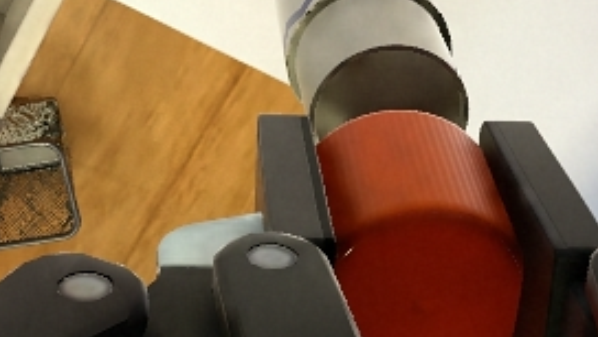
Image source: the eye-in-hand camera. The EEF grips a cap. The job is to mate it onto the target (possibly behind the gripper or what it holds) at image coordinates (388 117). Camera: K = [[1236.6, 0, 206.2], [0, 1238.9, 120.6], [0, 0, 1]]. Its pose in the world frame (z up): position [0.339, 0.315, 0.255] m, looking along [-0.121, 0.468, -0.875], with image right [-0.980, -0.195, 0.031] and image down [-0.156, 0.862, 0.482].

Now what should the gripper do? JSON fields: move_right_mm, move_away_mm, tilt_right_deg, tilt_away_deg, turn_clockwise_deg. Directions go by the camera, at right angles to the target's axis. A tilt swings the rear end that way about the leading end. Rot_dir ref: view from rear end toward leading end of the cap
{"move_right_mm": 2.9, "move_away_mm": -2.6, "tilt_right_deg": 1, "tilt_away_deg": 1, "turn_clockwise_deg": 0}

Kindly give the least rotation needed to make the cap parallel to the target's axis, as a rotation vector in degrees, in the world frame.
[0, -1, 0]

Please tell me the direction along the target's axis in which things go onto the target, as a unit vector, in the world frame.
[0.00, 0.00, -1.00]

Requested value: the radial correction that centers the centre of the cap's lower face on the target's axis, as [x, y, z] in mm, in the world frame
[-1.2, -3.7, 0.0]

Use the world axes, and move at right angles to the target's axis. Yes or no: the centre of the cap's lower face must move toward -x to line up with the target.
Yes
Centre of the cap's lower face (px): (391, 197)
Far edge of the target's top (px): (408, 182)
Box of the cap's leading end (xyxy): [292, 109, 492, 279]
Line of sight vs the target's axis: 30°
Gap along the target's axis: 16.2 mm
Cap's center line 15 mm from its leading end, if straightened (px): (411, 261)
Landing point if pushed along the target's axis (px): (374, 138)
